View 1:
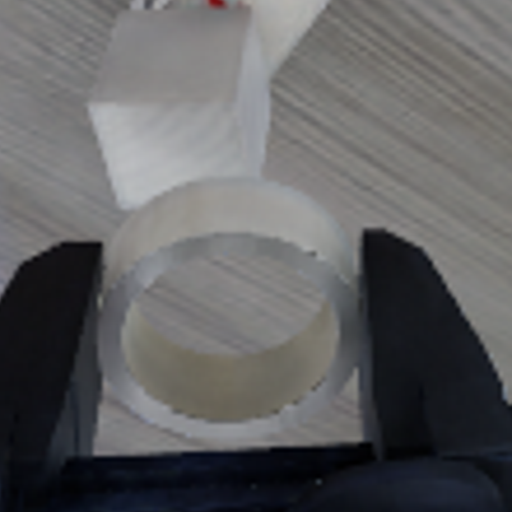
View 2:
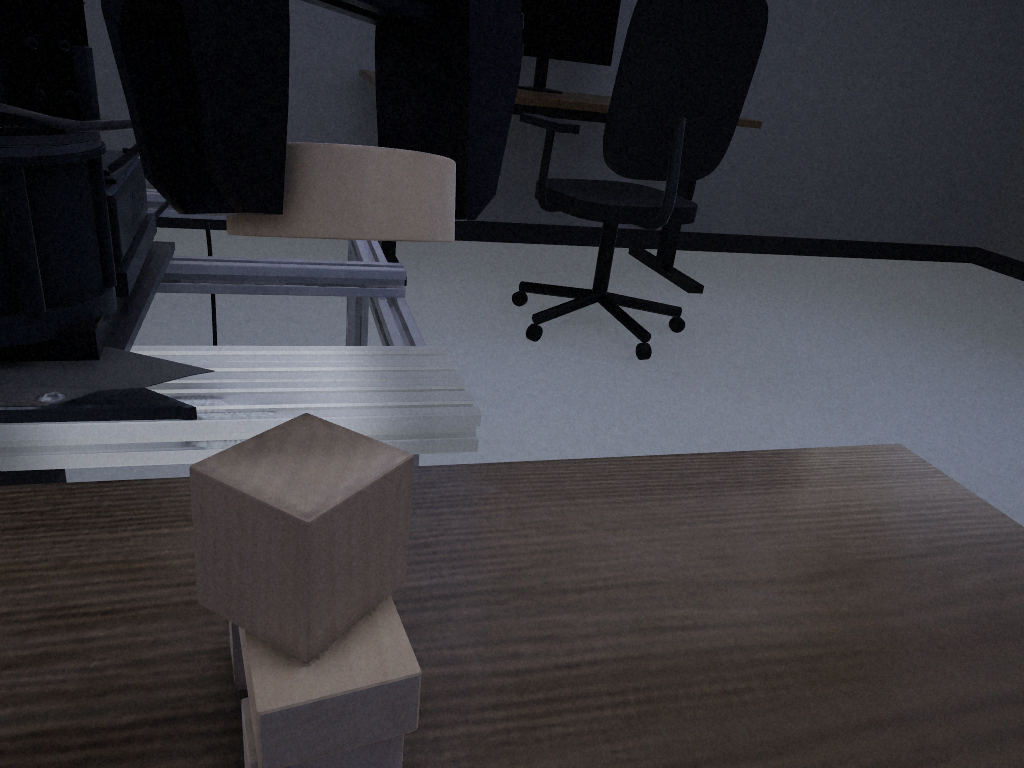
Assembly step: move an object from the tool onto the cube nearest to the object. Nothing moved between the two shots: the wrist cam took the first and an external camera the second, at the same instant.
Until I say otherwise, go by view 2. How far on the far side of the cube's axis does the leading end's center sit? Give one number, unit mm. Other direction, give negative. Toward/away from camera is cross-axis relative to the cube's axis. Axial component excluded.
+18

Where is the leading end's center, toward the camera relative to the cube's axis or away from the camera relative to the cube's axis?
Away

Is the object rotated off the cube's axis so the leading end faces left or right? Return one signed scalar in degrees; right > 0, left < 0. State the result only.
+1.4

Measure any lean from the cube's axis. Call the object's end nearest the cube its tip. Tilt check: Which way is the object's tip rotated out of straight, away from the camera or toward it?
The tip is rotated 13.5° toward the camera.

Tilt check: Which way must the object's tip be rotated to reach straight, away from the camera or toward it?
The tip must be rotated 13.5° away from the camera.
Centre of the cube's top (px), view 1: (174, 158)
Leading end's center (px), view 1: (231, 278)
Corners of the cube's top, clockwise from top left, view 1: (85, 106), (237, 100), (257, 207), (116, 211)
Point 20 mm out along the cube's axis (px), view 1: (155, 233)
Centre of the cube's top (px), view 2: (306, 458)
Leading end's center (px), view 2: (344, 238)
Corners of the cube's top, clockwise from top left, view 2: (187, 463), (307, 409), (417, 454), (306, 522)
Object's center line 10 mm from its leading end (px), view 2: (344, 184)
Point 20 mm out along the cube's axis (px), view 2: (307, 360)
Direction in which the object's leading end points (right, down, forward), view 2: [-0.03, 0.98, 0.19]
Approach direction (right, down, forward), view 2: [-0.11, 0.91, 0.40]
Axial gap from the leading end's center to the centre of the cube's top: 38 mm
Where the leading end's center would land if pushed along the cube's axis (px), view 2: (340, 414)
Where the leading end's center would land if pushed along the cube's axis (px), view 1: (256, 126)
